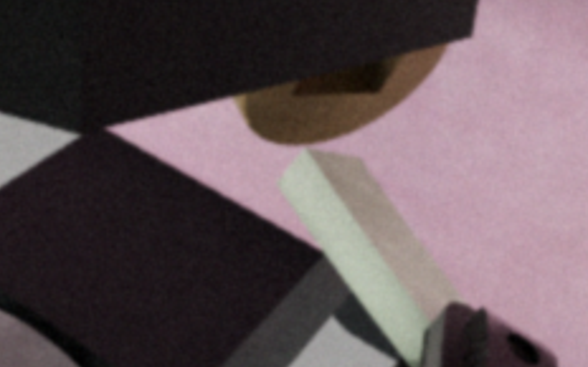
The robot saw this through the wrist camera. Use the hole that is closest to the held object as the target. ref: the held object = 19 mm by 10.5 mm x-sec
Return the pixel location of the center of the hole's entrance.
(352, 68)

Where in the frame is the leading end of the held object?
(319, 170)

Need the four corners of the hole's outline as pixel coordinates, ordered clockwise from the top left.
(323, 40), (414, 40), (378, 92), (289, 96)

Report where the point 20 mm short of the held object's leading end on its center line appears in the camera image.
(374, 241)

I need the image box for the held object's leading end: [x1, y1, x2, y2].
[275, 147, 359, 190]

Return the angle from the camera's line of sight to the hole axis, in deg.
58°

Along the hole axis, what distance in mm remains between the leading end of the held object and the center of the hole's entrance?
16 mm

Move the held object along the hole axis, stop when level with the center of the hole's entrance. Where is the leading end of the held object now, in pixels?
(284, 112)

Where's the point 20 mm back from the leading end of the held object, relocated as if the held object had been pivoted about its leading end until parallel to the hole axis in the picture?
(365, 248)

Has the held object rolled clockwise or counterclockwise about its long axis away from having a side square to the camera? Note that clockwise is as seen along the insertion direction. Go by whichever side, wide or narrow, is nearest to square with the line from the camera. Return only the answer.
counterclockwise

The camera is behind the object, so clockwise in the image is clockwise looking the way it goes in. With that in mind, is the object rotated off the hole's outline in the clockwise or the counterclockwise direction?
It's rotated off in the clockwise direction.

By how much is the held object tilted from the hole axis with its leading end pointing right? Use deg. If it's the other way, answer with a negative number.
-7

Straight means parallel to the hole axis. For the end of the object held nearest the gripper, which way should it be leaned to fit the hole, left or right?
left

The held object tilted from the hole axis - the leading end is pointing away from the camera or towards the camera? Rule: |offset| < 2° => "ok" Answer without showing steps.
ok
